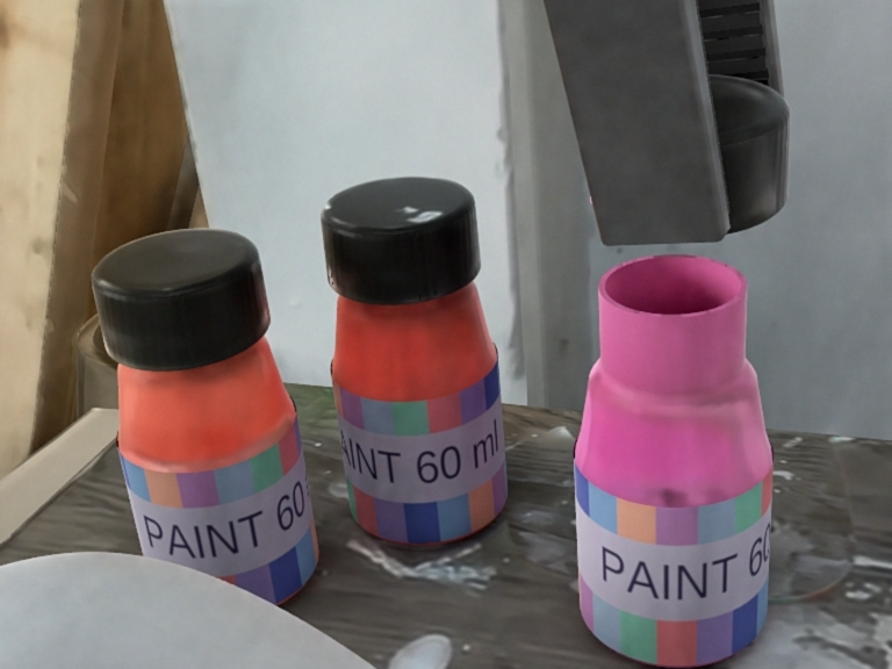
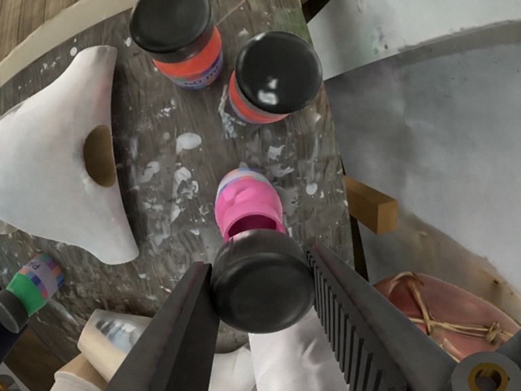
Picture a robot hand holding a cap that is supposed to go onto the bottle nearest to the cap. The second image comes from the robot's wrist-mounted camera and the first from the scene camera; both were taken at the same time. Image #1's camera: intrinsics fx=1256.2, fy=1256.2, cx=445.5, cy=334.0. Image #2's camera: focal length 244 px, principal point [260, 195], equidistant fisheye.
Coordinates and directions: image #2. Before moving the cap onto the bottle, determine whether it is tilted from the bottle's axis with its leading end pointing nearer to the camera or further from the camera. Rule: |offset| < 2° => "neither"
neither

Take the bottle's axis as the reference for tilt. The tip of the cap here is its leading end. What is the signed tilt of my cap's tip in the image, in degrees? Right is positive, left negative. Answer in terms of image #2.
3°

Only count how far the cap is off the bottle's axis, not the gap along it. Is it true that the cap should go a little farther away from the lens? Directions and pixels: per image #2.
No

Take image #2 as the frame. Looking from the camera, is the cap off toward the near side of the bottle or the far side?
Far side

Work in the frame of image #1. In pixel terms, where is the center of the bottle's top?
[672, 284]

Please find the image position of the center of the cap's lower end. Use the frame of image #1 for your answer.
[687, 195]

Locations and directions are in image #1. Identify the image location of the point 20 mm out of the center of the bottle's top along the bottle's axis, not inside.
[672, 186]

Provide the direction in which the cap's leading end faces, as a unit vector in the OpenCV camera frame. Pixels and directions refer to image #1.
[0.10, 0.86, 0.50]

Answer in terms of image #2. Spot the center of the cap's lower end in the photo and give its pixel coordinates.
[260, 270]

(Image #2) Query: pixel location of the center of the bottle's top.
[255, 241]

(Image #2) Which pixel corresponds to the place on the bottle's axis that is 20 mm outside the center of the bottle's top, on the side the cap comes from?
[260, 265]

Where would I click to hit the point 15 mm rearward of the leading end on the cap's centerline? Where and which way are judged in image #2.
[263, 295]

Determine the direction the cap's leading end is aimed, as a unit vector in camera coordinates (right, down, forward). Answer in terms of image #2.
[-0.07, -0.28, 0.96]

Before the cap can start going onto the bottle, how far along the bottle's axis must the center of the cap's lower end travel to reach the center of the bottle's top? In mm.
18.5 mm

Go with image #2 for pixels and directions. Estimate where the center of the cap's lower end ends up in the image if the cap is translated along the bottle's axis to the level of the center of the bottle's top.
[255, 247]

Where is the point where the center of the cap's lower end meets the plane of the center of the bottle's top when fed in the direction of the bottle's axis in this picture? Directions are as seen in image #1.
[687, 287]
